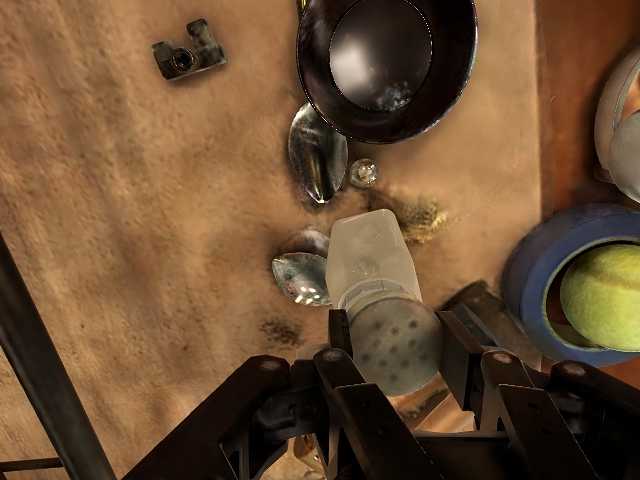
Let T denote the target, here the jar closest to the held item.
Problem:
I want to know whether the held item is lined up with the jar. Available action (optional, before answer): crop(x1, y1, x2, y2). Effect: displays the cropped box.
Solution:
crop(280, 270, 430, 420)
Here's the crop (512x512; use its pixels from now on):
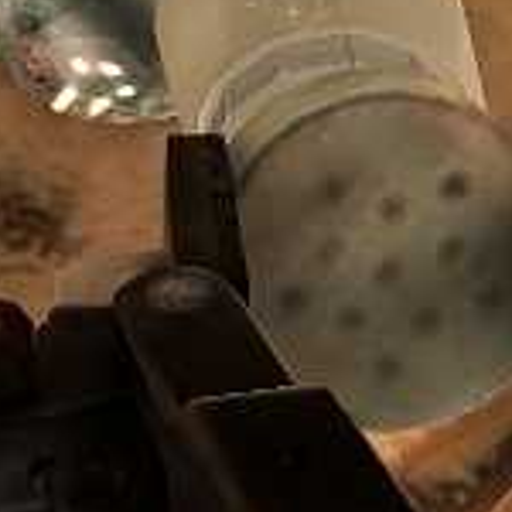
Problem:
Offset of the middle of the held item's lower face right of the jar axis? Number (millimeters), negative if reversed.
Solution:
2.1
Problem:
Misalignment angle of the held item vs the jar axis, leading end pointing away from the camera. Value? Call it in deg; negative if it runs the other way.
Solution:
15.2
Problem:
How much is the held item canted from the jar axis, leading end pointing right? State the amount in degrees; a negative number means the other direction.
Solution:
-7.5
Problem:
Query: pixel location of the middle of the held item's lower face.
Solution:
(363, 223)
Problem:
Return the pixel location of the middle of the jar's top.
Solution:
(340, 183)
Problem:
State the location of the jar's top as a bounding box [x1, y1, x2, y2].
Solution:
[205, 62, 477, 296]
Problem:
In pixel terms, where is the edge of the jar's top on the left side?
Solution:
(205, 201)
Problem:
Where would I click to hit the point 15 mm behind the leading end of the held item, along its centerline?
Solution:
(388, 264)
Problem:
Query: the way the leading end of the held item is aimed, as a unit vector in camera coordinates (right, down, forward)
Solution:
[-0.02, -0.08, 1.00]
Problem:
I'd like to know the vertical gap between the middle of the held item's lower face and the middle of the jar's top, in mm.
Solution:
7.0 mm
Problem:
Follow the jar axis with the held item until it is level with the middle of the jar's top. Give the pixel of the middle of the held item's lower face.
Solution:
(358, 192)
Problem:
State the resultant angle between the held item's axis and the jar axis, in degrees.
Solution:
16.9°
